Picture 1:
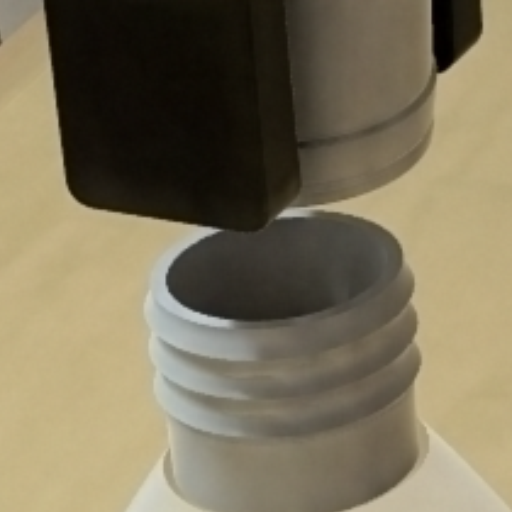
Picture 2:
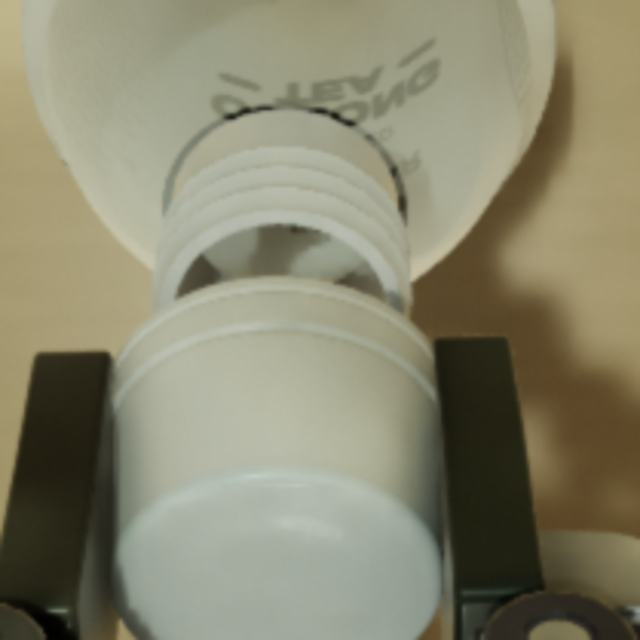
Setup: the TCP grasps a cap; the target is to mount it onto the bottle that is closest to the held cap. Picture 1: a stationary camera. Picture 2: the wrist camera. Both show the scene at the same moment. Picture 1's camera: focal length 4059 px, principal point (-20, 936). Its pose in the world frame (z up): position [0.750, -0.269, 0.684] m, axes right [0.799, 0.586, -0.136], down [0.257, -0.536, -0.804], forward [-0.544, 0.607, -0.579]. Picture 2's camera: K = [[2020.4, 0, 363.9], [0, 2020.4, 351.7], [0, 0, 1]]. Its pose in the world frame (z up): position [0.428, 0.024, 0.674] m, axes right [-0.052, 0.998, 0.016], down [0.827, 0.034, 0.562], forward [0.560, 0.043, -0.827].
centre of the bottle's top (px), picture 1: (275, 267)
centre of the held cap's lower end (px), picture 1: (261, 125)
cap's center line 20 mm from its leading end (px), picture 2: (277, 562)
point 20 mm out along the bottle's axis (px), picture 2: (277, 433)
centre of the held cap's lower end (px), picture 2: (278, 404)
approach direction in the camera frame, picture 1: [0.14, 0.80, 0.58]
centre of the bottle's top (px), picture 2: (281, 316)
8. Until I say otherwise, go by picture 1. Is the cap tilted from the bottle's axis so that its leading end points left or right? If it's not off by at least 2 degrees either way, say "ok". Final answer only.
left
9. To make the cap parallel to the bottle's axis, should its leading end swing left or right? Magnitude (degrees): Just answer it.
right, 7.4 degrees
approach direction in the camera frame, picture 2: [-0.02, -0.56, 0.83]
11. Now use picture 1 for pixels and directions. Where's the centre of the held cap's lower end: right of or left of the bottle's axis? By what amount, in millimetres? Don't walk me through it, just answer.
0 mm
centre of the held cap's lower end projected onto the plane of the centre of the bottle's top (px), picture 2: (280, 317)
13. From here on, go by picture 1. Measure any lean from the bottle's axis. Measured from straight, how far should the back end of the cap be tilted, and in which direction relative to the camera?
4.1°, away from the camera
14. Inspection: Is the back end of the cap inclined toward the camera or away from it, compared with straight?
The back end is inclined 4.1° toward the camera.
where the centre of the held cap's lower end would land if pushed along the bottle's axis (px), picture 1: (276, 268)
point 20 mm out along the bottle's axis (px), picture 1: (255, 79)
